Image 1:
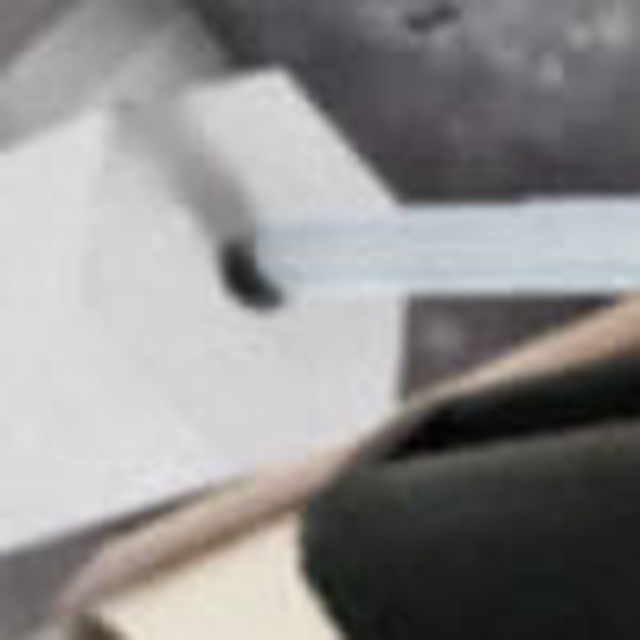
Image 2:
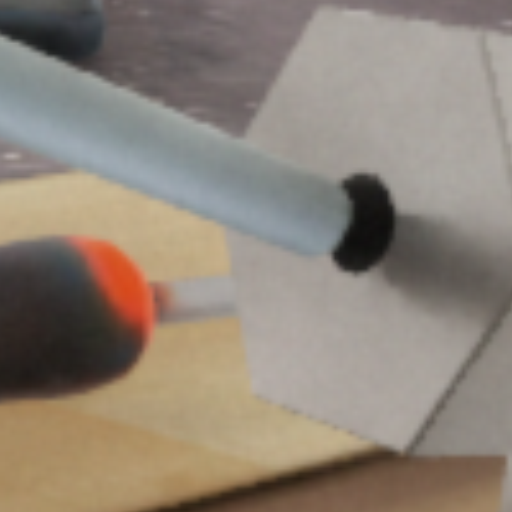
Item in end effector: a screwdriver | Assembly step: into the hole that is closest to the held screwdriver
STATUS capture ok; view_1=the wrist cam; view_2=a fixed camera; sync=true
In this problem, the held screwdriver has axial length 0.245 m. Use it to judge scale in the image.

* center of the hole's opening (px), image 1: [257, 266]
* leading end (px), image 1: [280, 255]
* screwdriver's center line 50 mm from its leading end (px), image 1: [606, 241]
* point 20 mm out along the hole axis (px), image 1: [397, 215]
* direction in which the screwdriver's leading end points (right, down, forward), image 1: [-0.68, 0.07, 0.73]
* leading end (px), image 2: [329, 223]
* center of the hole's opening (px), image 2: [358, 222]
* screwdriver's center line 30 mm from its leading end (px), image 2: [39, 100]
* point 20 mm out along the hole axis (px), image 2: [169, 205]
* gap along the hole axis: 3.4 mm
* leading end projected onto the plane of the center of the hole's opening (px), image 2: [359, 226]
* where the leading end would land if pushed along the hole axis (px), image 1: [258, 263]

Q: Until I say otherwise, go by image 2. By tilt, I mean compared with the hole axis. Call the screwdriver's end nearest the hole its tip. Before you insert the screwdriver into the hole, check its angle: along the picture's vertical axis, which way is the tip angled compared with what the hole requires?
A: Down

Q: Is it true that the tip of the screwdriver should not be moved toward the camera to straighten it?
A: Yes

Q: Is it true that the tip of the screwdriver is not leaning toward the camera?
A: No

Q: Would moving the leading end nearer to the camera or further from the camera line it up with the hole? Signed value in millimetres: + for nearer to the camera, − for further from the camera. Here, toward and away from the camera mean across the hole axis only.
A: -0.1

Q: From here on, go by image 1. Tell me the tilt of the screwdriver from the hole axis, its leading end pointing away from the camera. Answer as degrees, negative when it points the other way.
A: +11
